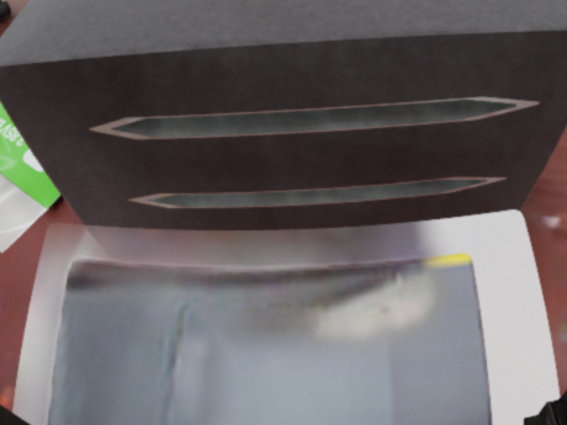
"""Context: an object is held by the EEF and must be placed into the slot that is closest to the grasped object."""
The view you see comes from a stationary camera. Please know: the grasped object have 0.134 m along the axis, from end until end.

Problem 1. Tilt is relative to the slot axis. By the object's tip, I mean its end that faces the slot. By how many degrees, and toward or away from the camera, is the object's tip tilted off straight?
11 degrees, toward the camera.
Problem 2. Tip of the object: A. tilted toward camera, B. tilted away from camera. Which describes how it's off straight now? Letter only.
A
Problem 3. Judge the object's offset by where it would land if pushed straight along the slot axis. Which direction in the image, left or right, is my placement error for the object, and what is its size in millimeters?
Left, 8.3 mm
